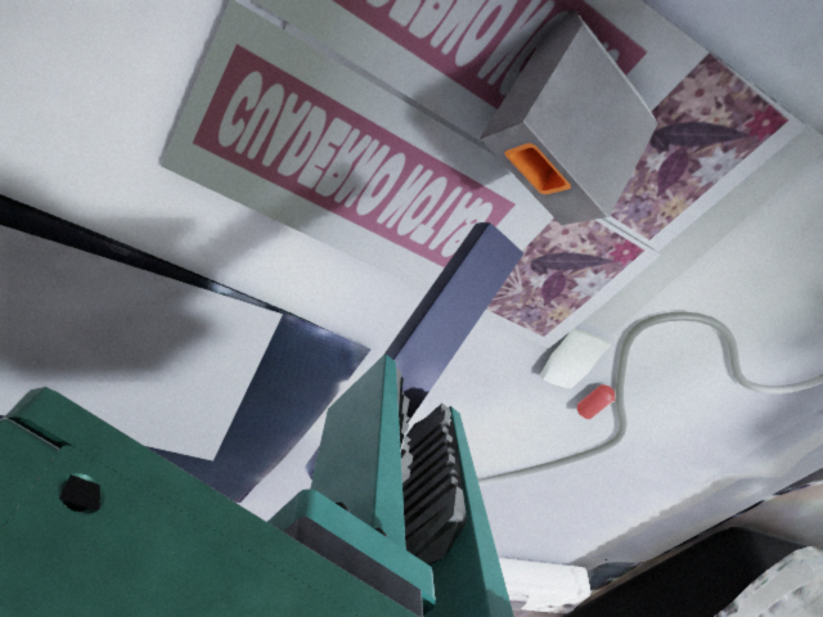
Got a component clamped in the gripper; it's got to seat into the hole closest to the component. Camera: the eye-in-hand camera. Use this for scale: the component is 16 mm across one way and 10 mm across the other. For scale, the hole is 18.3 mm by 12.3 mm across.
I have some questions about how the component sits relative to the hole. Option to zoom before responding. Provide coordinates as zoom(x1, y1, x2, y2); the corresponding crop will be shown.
zoom(370, 70, 670, 370)
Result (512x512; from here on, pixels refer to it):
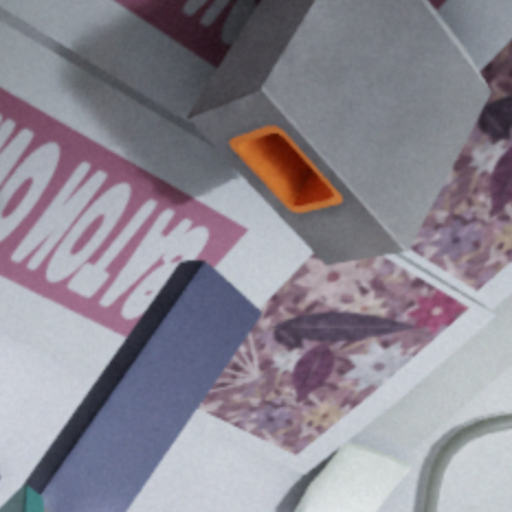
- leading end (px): (222, 285)
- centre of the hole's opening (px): (285, 171)
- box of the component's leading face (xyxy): [178, 257, 266, 313]
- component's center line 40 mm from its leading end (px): (97, 464)
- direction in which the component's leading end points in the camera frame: [0.57, -0.81, 0.14]
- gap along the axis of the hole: 2.94 cm
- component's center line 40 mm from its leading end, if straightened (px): (116, 467)
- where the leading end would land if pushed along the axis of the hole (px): (292, 166)
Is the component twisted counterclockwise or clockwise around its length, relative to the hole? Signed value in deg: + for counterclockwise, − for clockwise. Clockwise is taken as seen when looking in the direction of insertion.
+3.2
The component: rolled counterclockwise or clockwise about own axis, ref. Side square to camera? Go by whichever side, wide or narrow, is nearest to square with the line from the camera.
clockwise
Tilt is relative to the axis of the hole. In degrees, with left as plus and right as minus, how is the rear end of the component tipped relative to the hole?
+4.4°
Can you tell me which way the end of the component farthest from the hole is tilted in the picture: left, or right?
Left
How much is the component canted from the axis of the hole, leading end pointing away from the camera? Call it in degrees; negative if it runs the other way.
-9.8
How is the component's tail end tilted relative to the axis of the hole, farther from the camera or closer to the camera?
farther
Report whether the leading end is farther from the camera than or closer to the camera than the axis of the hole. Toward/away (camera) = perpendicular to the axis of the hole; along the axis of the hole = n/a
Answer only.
closer
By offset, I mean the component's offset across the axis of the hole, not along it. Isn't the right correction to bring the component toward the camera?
No
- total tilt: 10.7 degrees
